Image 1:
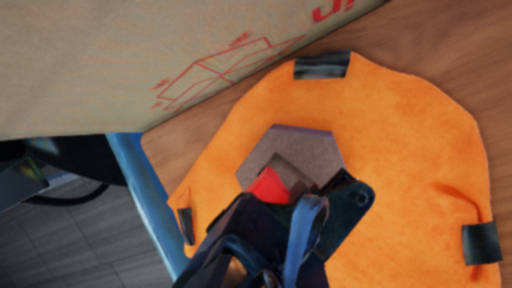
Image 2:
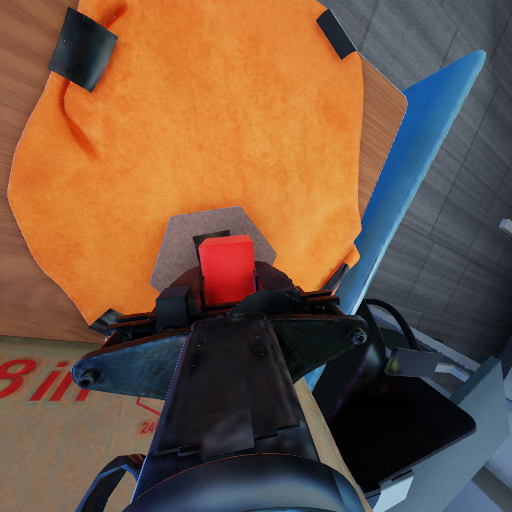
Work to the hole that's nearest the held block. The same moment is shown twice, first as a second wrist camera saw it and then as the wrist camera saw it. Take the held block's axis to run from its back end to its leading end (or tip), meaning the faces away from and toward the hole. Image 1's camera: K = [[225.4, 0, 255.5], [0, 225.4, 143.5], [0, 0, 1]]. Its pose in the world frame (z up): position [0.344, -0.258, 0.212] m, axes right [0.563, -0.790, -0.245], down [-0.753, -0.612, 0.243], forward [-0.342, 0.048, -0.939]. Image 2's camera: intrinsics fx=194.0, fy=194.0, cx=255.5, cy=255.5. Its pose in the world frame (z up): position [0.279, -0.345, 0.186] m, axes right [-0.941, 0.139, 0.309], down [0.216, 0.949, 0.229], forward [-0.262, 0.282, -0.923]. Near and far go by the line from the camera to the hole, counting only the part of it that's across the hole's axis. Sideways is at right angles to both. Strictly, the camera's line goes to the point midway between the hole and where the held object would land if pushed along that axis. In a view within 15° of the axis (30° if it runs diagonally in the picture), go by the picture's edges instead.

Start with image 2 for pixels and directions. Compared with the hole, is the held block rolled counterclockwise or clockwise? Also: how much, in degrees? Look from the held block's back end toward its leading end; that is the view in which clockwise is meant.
4° clockwise
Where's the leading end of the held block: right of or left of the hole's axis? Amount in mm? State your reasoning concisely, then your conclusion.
Leading end at (231, 276), hole at (218, 267)
Gap along the axis ≈ 25.8 mm
Pushed straight in, it lands at (225, 266)
Its miss has a component of 6.7 px right
Scale that way ≈ 1.22 px/mm
Offset = 6.7 / 1.22 = 5.5 mm
=> 5.5 mm right
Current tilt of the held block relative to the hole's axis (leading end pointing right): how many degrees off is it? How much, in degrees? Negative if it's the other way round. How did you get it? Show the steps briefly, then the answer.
Leading end at (231, 276)
20 mm back along its center line: (231, 287)
If it were straight, that would be at (237, 287)
The difference has a component of 5.7 px left
At about 1.65 px/mm, that's 5.7 / 1.65 = 3.5 mm
Its back end leans asin(3.5 / 20) = 10° that way, so its leading end points right
=> +10
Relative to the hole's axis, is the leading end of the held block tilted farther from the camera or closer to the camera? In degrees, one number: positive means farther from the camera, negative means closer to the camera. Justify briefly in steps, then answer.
Leading end at (231, 276)
20 mm back along its center line: (231, 287)
If it were straight, that would be at (237, 287)
The difference has a component of 2.4 px closer to the camera
At about 1.47 px/mm, that's 2.4 / 1.47 = 1.6 mm
Its back end leans asin(1.6 / 20) = 5° that way, so its leading end points farther from the camera
=> +5
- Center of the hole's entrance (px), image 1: (292, 185)
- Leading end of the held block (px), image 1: (284, 203)
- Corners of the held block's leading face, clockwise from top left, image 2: (205, 238), (248, 234), (254, 310), (216, 315)
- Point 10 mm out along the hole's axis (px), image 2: (220, 271)
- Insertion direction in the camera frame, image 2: [-0.31, -0.23, 0.92]
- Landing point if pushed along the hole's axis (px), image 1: (288, 189)
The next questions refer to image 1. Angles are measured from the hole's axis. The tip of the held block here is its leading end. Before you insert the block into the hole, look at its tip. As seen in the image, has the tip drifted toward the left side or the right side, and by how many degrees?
The left side, 6 degrees
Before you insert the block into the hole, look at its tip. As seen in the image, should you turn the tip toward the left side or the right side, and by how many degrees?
The right side, 6 degrees
